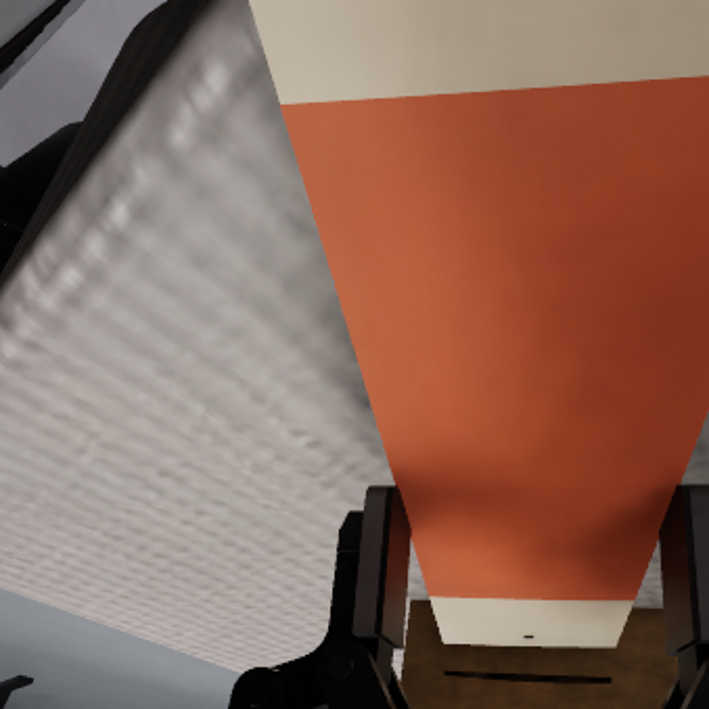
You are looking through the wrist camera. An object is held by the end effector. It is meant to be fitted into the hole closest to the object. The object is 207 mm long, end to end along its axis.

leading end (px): (528, 645)
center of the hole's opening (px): (526, 677)

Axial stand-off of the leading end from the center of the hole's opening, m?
Unclear at this size: about 0.0140 to 0.0370 m. A closer look would help.
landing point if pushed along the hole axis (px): (526, 660)
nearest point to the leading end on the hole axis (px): (528, 663)

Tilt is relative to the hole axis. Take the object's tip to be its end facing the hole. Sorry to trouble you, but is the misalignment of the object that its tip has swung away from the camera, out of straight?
No

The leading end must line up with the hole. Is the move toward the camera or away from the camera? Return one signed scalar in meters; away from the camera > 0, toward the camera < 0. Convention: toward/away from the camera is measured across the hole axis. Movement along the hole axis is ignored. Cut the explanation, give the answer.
-0.0076

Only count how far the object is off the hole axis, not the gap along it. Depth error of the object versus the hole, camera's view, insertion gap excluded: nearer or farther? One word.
farther
